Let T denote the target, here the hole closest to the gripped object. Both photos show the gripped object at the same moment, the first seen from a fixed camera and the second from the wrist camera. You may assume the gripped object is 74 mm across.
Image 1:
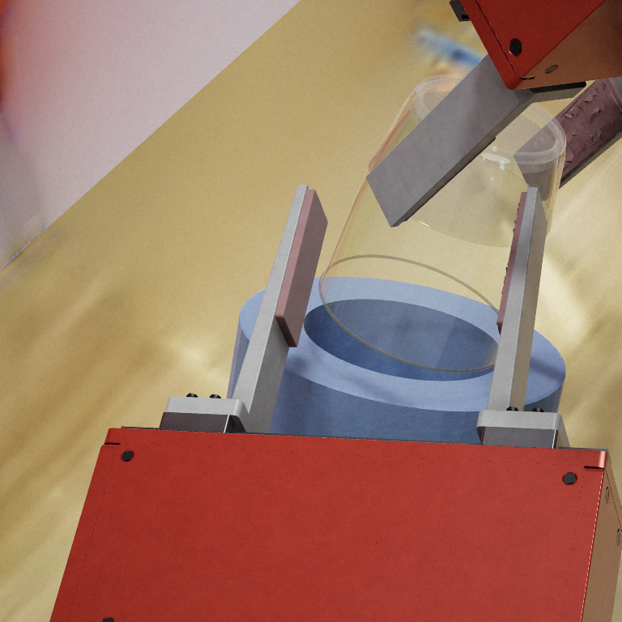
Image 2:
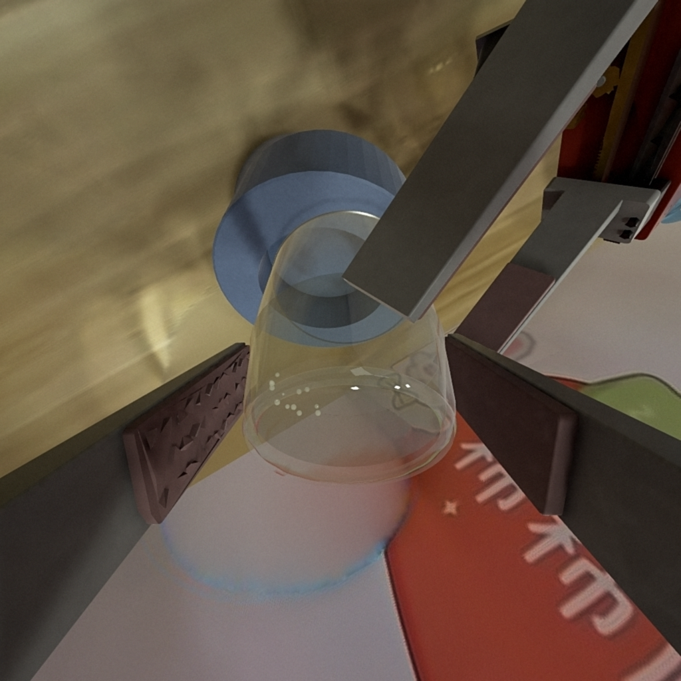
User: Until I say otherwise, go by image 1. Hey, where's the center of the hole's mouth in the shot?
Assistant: (403, 338)
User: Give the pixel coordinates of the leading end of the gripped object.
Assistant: (414, 313)
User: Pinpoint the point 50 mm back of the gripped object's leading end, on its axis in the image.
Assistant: (458, 198)
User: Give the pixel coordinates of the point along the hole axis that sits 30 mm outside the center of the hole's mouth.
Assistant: (417, 264)
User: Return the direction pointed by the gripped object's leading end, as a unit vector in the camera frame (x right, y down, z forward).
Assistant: [-0.29, 0.82, 0.50]
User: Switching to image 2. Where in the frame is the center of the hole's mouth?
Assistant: (323, 287)
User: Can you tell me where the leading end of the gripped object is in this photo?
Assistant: (345, 288)
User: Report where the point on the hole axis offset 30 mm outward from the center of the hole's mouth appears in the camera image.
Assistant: (321, 325)
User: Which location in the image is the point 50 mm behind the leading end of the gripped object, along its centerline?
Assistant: (346, 356)
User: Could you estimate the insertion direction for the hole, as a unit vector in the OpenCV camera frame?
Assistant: [0.00, -0.80, 0.60]
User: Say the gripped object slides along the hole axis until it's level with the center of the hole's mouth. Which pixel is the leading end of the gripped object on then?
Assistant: (345, 265)
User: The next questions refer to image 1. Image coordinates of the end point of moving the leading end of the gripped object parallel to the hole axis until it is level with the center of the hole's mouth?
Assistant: (405, 359)
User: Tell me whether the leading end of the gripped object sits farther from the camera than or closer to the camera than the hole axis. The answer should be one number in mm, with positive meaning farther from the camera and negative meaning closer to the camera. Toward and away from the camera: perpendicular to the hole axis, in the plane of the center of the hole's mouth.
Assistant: -19.9
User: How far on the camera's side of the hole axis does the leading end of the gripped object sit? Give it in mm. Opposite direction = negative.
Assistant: 19.9
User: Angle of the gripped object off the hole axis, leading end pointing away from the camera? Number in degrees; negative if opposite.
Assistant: 9
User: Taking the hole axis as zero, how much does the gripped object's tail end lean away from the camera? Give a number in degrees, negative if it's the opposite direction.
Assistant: -9
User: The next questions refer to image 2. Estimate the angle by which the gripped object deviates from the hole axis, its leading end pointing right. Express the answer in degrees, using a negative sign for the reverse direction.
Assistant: 1
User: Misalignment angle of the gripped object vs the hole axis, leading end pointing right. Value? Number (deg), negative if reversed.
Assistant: 1
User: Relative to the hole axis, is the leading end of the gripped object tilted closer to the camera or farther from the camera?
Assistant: farther
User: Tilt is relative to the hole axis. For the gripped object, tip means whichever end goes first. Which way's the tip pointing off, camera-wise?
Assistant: Away from the camera.
